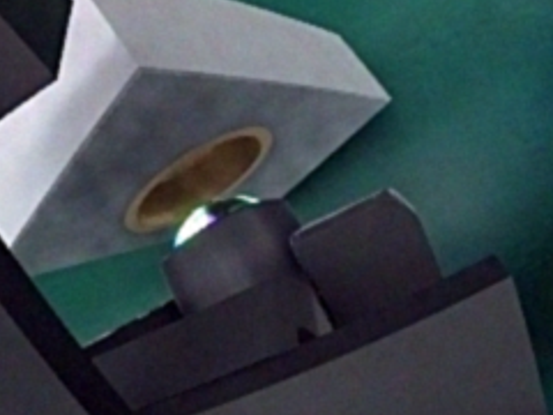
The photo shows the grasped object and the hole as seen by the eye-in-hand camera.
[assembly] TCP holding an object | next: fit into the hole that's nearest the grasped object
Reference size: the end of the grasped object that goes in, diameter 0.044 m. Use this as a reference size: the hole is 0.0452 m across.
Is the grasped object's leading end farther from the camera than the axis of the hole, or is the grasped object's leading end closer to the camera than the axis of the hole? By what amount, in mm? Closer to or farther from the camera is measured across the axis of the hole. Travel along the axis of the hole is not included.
Hard to tell from this view: somewhere between 1.0 mm farther and 11.0 mm farther. A closer look or another angle would help.
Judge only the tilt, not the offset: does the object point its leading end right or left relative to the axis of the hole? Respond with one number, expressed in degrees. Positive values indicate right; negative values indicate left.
+4
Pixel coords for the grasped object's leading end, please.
[208, 207]
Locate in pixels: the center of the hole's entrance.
[200, 182]
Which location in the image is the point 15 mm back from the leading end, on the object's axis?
[231, 249]
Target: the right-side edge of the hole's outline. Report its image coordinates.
[261, 143]
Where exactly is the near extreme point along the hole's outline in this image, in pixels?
[186, 160]
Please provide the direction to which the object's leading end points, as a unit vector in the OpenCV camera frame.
[-0.44, -0.85, 0.28]
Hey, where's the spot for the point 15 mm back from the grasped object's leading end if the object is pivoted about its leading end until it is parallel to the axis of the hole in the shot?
[234, 247]
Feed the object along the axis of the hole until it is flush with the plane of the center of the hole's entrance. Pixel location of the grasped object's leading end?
[196, 189]
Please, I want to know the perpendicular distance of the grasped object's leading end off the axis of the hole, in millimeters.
3.5
